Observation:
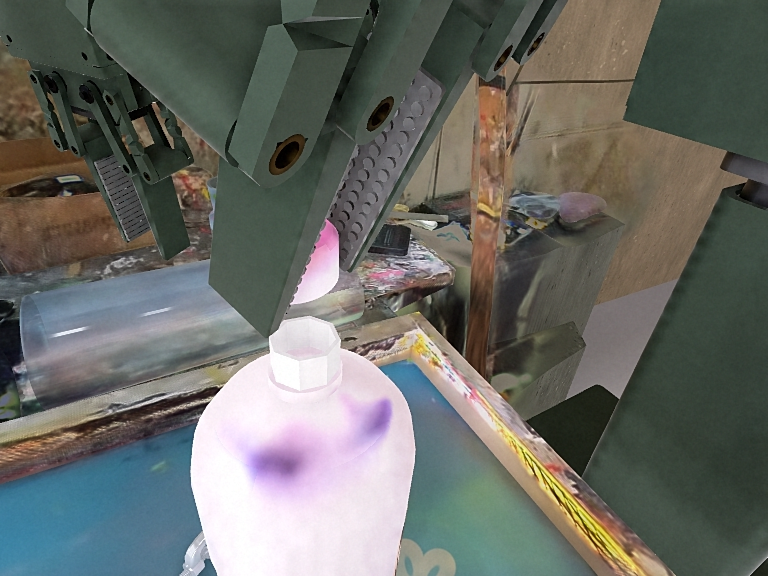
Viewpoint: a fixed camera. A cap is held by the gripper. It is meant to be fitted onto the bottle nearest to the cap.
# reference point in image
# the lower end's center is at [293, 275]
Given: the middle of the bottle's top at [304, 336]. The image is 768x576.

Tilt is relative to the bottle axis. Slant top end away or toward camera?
away
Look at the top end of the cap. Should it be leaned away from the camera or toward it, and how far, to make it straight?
Away from the camera, 5 degrees
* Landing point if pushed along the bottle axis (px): [295, 325]
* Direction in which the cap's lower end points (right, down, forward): [-0.05, 0.78, 0.63]
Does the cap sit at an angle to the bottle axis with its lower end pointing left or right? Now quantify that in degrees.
2° right
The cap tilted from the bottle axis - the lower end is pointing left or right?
Right
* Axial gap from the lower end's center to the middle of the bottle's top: 19.2 mm
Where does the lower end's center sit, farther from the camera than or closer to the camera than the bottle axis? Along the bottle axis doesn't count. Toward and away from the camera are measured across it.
Farther
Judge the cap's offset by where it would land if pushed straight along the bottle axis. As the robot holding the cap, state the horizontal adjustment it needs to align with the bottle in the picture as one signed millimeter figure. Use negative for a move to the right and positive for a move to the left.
-2.9 mm
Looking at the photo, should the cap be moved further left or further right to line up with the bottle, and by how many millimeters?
Further right, 2.9 mm
